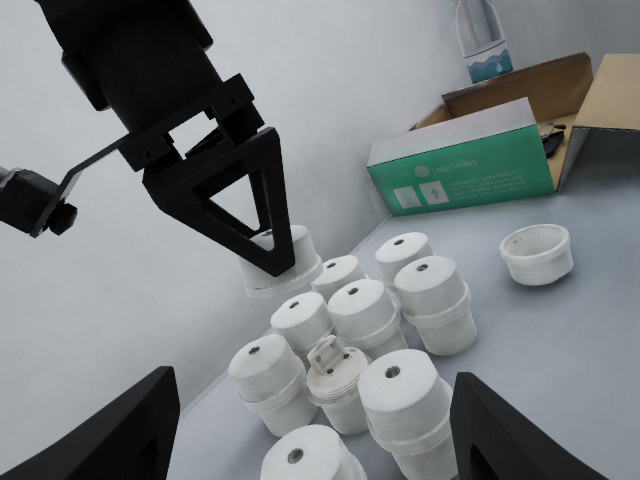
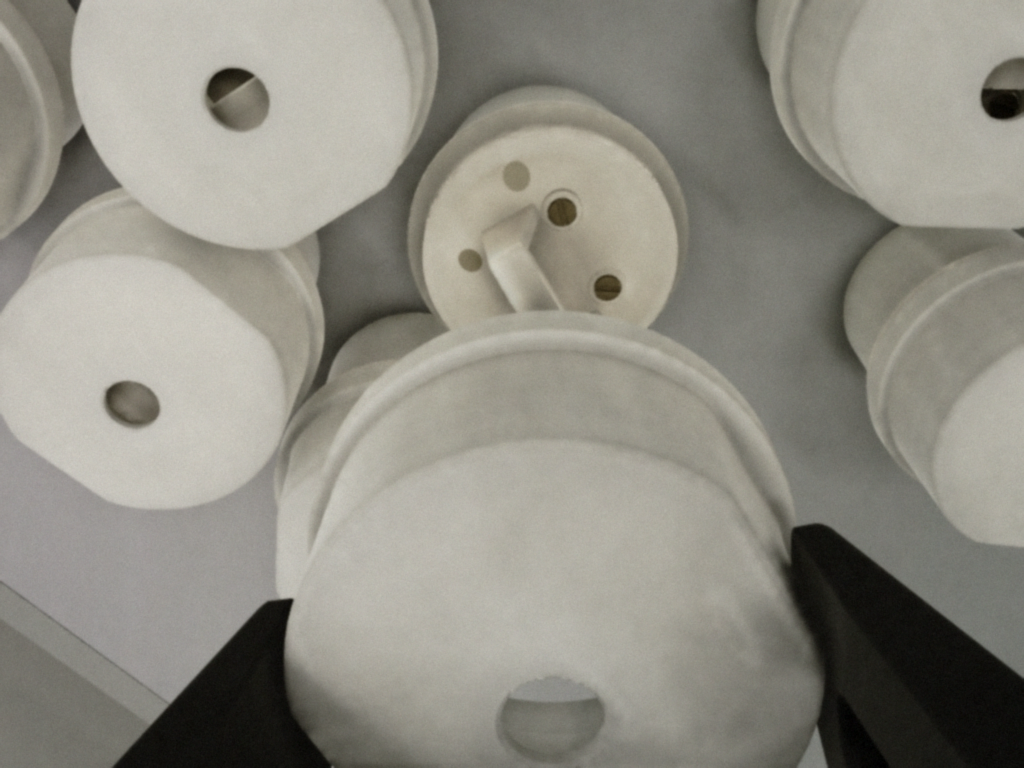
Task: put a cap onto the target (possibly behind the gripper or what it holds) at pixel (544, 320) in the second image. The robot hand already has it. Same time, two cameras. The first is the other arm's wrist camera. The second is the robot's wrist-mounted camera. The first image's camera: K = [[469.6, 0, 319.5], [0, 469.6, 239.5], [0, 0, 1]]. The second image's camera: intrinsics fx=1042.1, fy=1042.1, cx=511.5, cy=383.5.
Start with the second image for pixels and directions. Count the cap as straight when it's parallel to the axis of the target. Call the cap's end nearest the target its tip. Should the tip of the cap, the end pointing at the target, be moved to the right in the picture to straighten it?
No

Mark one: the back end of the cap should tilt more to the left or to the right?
right

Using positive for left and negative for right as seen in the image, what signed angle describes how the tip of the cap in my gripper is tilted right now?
-2°

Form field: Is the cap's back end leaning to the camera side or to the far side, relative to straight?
The back end leans 8° to the camera side.

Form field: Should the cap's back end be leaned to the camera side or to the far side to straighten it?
The back end should be leaned 8° to the far side.

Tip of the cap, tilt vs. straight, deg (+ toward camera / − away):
-8°

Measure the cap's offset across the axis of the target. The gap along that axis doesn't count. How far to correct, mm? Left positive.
-2 mm

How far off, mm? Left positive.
2 mm

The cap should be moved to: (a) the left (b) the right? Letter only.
b
